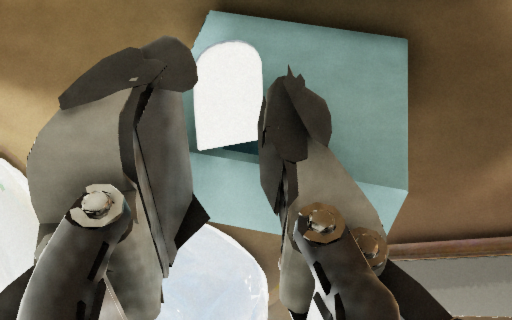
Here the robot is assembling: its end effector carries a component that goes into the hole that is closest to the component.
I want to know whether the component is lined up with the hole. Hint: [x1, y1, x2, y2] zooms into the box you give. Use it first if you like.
[90, 0, 370, 280]
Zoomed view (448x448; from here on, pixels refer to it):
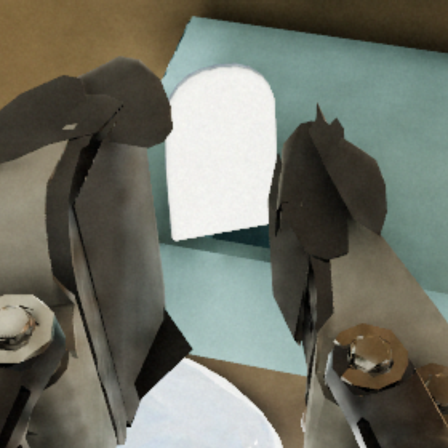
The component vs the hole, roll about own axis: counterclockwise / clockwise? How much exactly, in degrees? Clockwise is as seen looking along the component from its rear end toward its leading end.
26 deg counterclockwise
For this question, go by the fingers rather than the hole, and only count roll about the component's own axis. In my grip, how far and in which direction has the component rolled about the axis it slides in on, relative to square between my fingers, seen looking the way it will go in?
14° counterclockwise
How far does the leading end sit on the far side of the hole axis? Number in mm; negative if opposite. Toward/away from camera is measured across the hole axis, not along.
-0.7
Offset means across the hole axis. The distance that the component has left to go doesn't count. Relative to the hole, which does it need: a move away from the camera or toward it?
away
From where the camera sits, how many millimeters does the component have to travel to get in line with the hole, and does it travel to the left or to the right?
8.5 mm, to the right
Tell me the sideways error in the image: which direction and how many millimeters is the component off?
Left, 8.5 mm
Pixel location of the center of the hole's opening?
(268, 232)
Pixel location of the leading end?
(223, 229)
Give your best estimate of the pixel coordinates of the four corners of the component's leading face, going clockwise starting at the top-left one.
(171, 234), (271, 216), (274, 223), (173, 242)
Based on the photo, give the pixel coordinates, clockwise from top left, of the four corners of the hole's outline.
(208, 208), (335, 229), (330, 259), (199, 236)
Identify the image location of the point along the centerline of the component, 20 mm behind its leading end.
(221, 150)
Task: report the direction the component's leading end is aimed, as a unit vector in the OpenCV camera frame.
[-0.03, 0.64, 0.77]
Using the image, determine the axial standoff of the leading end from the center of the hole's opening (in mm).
1.6
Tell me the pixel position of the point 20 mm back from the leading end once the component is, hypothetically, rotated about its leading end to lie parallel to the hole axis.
(221, 151)
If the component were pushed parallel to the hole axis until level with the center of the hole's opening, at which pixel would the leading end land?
(223, 234)
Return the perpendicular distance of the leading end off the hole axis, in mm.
8.6
